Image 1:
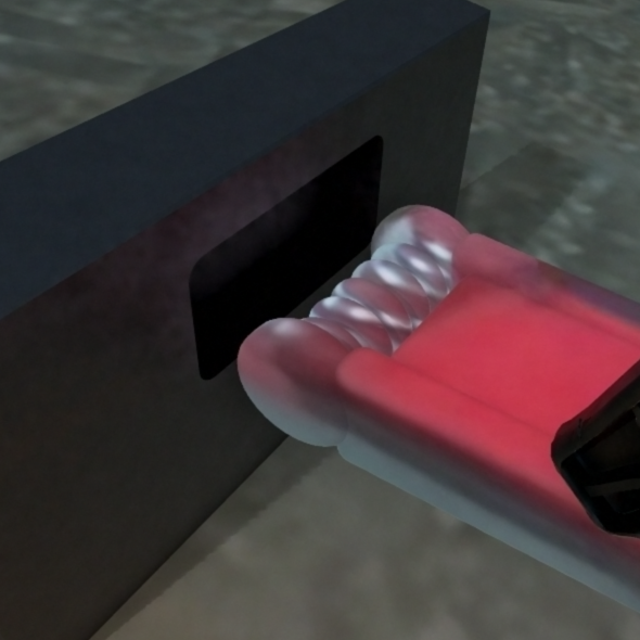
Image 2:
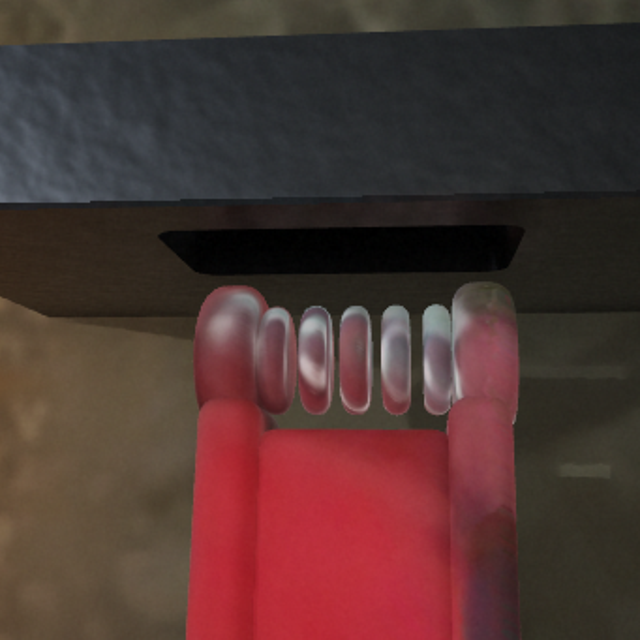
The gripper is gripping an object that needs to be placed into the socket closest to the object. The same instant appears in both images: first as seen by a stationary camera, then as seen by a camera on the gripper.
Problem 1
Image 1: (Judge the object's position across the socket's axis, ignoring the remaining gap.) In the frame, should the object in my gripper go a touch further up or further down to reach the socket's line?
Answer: up
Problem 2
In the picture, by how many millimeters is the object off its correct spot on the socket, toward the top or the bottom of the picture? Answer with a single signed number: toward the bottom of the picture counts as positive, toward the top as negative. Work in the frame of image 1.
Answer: +4.4 mm
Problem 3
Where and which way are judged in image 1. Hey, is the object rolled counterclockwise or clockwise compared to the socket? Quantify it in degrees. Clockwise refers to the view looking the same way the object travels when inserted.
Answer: 1.4 degrees counterclockwise
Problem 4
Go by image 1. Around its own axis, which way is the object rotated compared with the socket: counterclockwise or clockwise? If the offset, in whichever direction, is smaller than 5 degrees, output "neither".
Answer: neither
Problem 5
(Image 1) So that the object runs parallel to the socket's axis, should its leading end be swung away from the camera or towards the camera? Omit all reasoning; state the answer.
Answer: towards
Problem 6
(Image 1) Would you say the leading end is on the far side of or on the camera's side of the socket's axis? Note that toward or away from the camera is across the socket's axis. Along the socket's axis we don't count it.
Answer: far side
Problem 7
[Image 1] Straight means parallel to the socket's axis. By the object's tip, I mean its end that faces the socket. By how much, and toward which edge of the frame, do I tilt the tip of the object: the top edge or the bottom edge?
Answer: 2.2° toward the top edge
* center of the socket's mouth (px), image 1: (298, 251)
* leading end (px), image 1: (317, 292)
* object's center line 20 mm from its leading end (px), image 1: (422, 341)
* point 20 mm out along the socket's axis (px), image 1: (407, 307)
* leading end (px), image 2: (358, 286)
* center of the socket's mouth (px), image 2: (344, 253)
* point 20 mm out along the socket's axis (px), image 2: (343, 405)
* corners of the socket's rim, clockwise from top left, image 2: (151, 230), (529, 224), (506, 271), (198, 275)
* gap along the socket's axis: 2.8 mm
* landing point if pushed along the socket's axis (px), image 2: (358, 267)
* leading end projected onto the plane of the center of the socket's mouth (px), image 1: (303, 285)
